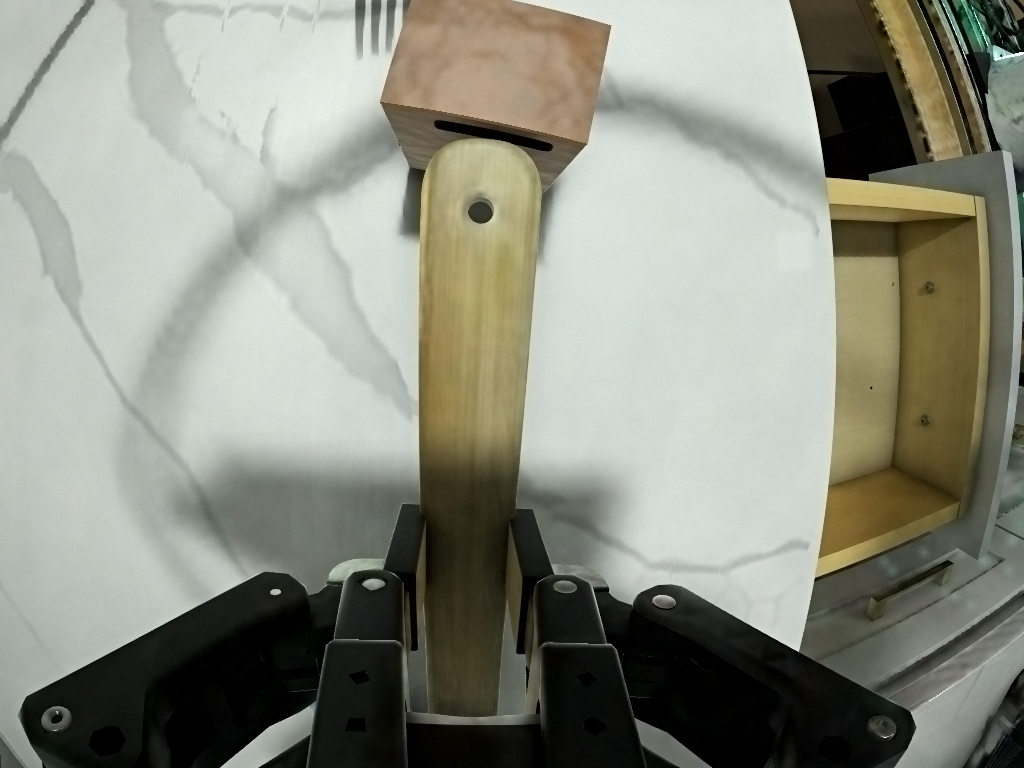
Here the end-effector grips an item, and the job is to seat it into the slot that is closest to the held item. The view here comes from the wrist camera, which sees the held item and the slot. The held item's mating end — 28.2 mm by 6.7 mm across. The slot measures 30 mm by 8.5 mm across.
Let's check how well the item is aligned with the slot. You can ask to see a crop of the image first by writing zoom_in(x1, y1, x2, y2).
zoom_in(60, 20, 660, 620)
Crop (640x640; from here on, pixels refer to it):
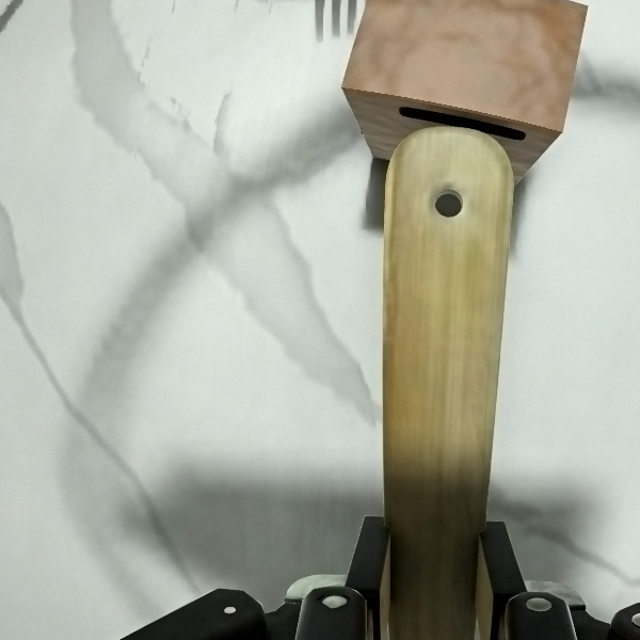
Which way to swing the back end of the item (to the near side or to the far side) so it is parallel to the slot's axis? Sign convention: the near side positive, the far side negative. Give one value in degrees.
1
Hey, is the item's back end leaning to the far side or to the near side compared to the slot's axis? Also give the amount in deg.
1° to the far side
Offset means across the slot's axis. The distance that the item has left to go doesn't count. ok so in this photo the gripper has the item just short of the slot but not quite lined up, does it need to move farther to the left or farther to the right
farther to the right
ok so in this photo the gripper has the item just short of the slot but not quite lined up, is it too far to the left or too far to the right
too far to the left
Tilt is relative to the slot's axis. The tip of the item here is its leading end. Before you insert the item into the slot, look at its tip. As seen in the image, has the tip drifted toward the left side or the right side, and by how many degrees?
The left side, 8 degrees
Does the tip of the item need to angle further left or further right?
Further right
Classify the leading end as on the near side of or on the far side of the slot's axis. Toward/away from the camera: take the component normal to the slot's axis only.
Near side
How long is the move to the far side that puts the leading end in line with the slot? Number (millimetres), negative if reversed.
3.7
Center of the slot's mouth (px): (462, 122)
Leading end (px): (453, 128)
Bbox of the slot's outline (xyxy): [398, 107, 526, 139]
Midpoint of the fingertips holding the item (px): (433, 553)
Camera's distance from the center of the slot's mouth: 13.0 cm
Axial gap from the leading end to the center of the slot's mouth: 2.9 mm
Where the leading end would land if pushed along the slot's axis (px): (456, 116)
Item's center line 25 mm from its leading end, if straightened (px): (429, 233)
